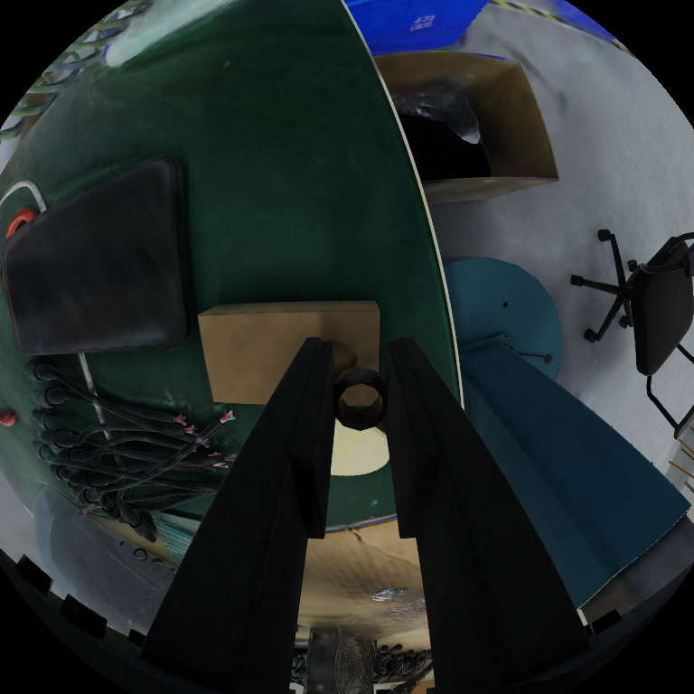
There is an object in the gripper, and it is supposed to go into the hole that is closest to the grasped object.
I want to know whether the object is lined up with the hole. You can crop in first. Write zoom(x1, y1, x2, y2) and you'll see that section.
zoom(250, 290, 450, 490)
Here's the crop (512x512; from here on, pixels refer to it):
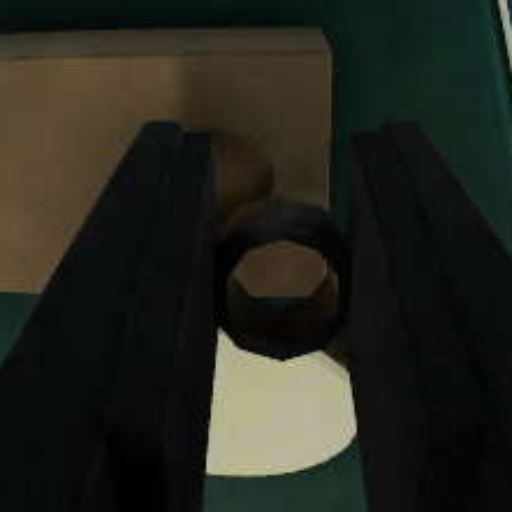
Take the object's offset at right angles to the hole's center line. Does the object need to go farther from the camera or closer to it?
Closer to the camera, by 2.9 mm.
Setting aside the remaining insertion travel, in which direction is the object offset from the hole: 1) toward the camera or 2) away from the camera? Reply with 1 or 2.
2
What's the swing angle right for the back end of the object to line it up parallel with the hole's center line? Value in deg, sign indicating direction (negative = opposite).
1
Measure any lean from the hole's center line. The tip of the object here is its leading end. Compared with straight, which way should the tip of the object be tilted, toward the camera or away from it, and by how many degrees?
Toward the camera, 9°
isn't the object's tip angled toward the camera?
no
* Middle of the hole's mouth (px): (207, 189)
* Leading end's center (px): (280, 258)
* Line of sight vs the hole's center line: 23 degrees
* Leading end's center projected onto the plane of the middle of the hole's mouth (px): (277, 213)
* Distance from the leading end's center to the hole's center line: 0.94 cm
